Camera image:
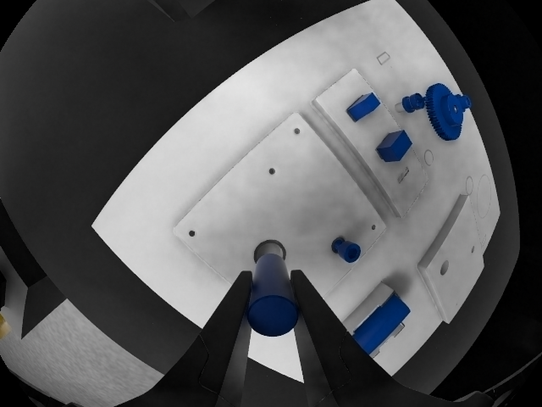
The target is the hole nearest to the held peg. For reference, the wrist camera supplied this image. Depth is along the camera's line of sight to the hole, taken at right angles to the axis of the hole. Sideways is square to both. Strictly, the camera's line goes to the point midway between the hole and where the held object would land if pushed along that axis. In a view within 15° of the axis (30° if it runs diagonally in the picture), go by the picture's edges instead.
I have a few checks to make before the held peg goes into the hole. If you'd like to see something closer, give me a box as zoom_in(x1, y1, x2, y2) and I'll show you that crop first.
zoom_in(220, 190, 380, 350)
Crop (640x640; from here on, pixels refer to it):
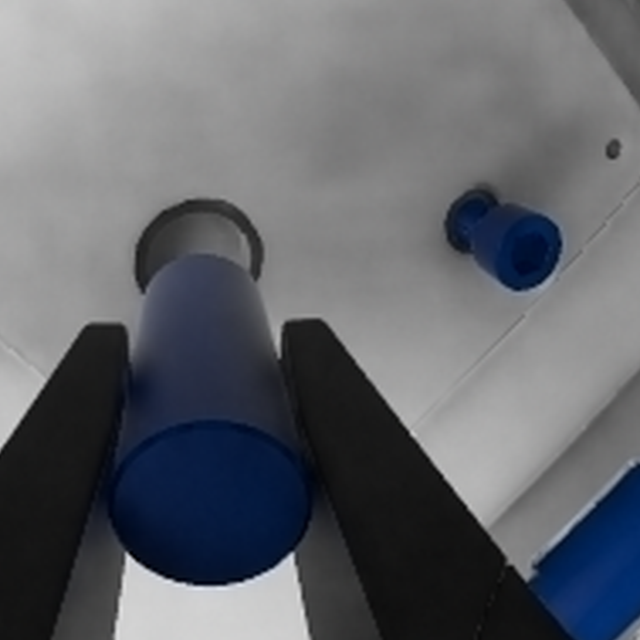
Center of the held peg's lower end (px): x=202, y=311
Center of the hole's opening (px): x=199, y=262
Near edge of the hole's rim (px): x=176, y=217
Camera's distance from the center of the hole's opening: 13.8 cm
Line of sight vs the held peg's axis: 19.3 degrees
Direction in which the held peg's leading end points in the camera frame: [-0.01, -0.04, 1.00]
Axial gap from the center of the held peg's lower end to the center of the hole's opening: 0.0247 m
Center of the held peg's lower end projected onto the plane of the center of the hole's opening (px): x=173, y=251
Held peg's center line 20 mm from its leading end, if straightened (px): x=237, y=380

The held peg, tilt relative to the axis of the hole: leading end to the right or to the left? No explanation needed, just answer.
Right

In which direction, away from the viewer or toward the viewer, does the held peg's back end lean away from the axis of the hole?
Toward

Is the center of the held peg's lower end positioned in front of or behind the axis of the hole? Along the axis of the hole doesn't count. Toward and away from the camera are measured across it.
In front

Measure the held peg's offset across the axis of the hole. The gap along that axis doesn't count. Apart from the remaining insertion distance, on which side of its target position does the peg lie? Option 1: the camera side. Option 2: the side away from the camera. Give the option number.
1

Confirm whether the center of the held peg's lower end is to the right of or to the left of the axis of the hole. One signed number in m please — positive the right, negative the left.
-0.0028

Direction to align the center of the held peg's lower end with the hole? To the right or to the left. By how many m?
0.0028 m right
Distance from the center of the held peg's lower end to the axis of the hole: 0.0048 m
